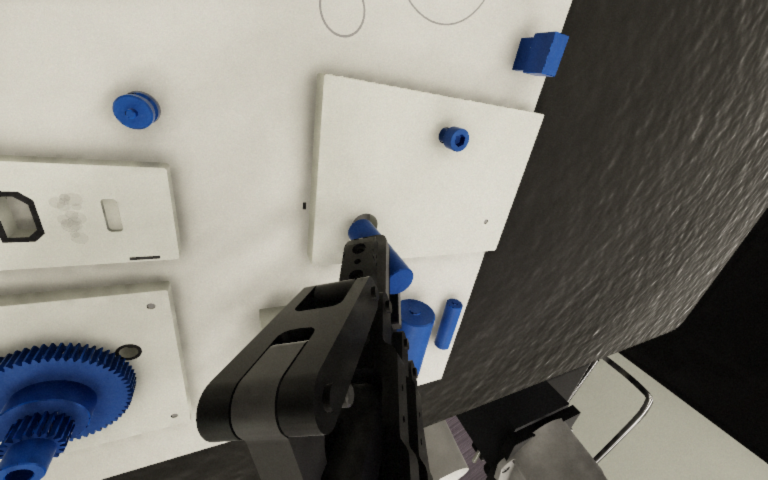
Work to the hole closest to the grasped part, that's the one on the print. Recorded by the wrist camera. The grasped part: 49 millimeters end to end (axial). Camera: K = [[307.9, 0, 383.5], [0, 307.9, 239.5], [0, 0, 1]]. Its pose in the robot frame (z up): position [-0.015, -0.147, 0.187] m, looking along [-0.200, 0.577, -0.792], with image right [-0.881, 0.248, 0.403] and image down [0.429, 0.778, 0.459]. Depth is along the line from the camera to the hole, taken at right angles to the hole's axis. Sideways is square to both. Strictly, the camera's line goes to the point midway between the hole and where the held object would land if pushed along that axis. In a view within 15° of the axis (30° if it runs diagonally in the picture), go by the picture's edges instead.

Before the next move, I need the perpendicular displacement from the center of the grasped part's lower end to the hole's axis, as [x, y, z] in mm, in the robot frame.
[-4.0, 1.4, 0.0]
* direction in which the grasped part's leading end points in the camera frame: [-0.45, -0.54, 0.72]

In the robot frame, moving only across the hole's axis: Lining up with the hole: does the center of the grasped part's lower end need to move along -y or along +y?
+y

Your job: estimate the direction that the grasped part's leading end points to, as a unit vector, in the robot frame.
[0.02, -0.12, -0.99]
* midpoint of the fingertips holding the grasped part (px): (372, 266)
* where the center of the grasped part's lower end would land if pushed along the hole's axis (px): (358, 227)
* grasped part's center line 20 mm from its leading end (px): (374, 249)
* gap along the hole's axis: 3.8 mm
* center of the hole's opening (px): (364, 226)

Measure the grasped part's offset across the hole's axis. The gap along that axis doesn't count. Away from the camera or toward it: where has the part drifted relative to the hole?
Toward it

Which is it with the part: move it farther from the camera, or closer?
Move it farther from the camera, 2.5 mm.

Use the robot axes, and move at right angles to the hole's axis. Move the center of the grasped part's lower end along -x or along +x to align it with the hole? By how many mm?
4.0 mm -x
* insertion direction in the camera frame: [-0.40, -0.46, 0.79]

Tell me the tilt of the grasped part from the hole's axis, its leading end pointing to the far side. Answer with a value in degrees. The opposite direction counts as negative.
-7

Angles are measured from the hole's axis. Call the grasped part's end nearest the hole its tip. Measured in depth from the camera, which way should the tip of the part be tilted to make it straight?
Away from the camera
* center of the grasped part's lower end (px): (360, 230)
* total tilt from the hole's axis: 7°
